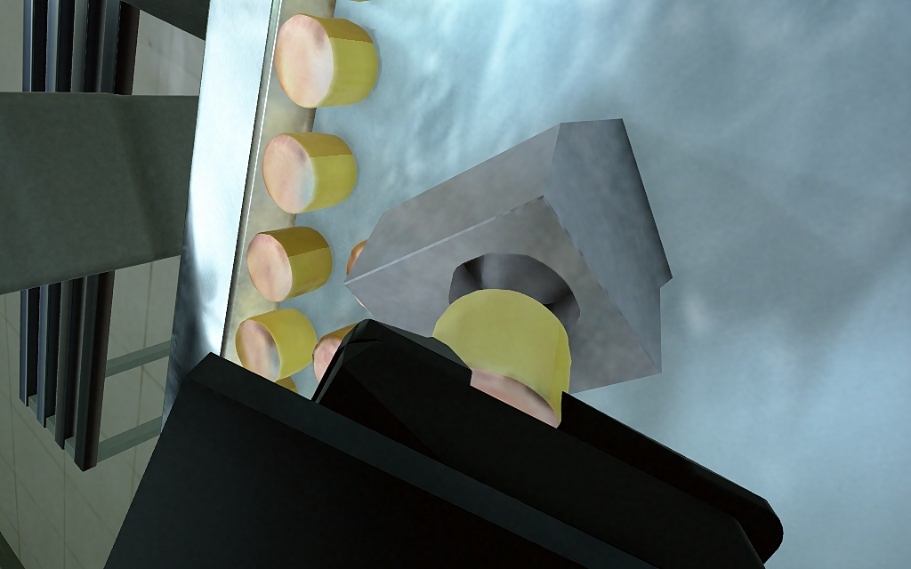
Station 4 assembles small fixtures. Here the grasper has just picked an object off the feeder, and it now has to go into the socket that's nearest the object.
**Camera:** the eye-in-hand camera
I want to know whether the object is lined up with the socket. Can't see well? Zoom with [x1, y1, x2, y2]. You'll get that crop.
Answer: [380, 200, 590, 410]
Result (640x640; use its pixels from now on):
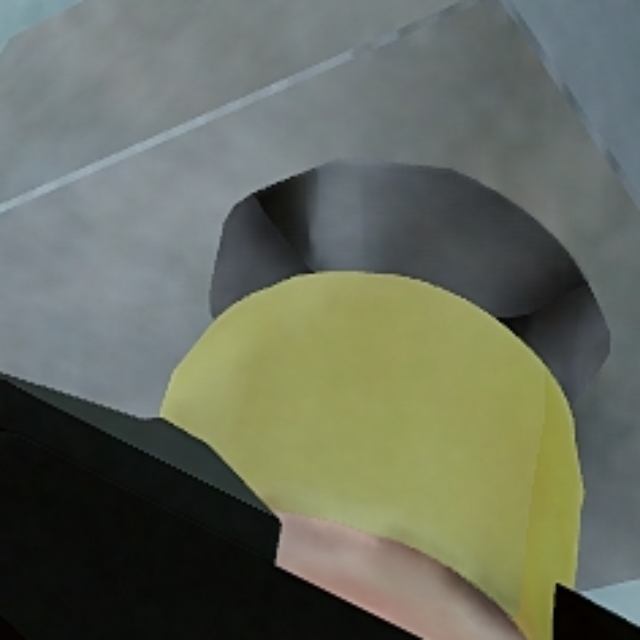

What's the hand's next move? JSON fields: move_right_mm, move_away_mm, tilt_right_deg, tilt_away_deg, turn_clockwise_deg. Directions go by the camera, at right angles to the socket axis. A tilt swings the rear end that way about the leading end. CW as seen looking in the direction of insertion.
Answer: {"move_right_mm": 0.1, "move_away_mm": -0.4, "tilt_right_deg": 0, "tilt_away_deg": 1, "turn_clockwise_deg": 0}

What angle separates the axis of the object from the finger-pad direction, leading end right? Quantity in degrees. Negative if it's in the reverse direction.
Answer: 0

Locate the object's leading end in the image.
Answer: (384, 392)

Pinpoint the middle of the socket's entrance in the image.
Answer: (404, 312)

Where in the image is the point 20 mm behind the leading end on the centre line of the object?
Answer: (344, 553)

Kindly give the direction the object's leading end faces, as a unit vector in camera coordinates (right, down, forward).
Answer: [0.24, -0.65, 0.73]

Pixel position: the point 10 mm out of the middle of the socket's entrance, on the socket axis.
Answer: (387, 383)

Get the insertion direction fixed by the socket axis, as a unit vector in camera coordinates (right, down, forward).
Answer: [0.23, -0.65, 0.72]

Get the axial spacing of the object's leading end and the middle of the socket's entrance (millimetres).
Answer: 11 mm

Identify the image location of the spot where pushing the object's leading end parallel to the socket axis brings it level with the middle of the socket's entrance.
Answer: (402, 315)

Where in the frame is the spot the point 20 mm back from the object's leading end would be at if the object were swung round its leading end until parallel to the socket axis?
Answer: (344, 554)

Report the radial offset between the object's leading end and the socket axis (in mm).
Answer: 0 mm
